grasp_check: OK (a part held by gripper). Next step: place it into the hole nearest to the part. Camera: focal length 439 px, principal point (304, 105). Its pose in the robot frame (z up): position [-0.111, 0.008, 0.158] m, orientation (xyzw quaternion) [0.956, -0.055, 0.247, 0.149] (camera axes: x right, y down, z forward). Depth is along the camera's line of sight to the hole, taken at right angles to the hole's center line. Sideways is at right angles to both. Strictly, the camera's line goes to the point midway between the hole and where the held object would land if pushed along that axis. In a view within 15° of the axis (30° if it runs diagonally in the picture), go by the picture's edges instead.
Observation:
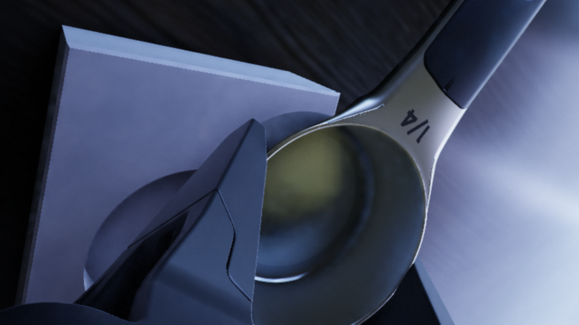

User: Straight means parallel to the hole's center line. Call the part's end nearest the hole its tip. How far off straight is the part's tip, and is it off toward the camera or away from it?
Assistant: 5.8°, away from the camera
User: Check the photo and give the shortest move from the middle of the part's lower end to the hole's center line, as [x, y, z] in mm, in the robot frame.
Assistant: [-30.5, -17.9, 0.0]
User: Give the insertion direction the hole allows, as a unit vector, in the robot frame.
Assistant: [0.00, 0.00, -1.00]
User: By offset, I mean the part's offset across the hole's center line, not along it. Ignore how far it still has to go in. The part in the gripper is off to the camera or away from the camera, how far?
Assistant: To the camera, 2.9 mm.
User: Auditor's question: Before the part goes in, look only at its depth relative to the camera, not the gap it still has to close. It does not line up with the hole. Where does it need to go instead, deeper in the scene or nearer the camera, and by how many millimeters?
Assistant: Deeper in the scene, 2.9 mm
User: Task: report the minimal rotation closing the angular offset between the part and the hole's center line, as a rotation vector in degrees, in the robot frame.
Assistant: [5, 3, 0]
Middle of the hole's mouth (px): (187, 256)
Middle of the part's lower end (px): (293, 198)
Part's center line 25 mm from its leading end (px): (333, 235)
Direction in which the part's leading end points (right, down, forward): [-0.43, -0.19, 0.88]
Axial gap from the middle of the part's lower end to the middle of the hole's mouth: 14.0 mm
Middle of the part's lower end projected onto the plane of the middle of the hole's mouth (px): (273, 179)
